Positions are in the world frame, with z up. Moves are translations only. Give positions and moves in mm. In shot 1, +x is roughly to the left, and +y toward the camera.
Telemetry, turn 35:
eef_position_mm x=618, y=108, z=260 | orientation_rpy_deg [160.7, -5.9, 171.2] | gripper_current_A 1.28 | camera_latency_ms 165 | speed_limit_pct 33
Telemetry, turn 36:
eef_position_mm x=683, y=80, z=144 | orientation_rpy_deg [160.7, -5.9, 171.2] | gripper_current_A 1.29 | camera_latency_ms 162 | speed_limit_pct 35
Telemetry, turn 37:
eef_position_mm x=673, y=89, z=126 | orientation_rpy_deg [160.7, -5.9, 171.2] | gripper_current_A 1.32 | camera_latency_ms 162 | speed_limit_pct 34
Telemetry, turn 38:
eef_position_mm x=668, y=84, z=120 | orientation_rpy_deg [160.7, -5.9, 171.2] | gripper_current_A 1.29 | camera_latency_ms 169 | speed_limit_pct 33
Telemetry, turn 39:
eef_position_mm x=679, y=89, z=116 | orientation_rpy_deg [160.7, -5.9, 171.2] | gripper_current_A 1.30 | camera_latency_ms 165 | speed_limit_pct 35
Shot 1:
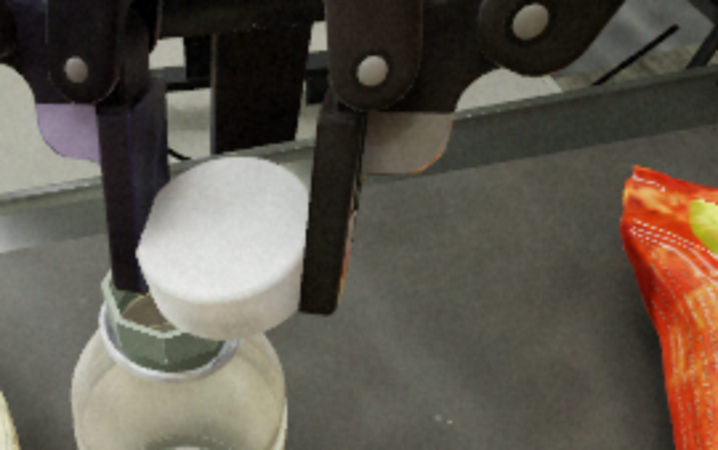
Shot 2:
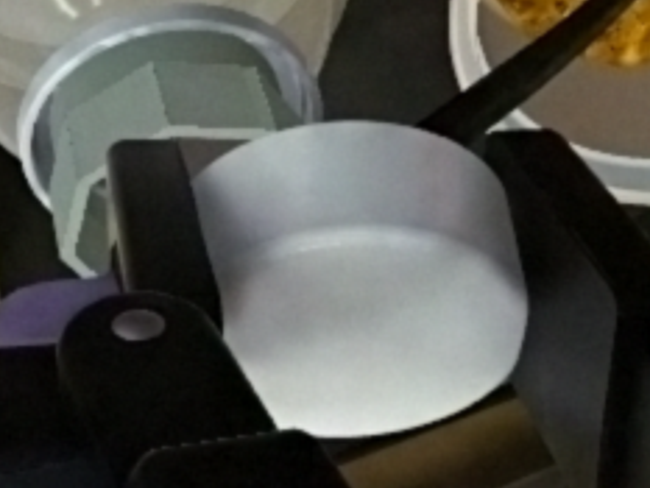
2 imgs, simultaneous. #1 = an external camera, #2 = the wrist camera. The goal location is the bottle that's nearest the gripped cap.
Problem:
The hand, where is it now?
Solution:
x=679, y=89, z=116

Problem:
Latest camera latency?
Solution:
165 ms

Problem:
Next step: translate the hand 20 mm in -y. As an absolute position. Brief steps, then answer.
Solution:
Now at x=679, y=89, z=116
Move by x=0, y=-20, z=0
x: 679 + 0 = 679
y: 89 - 20 = 69
z: 116 + 0 = 116
Answer: x=679, y=69, z=116
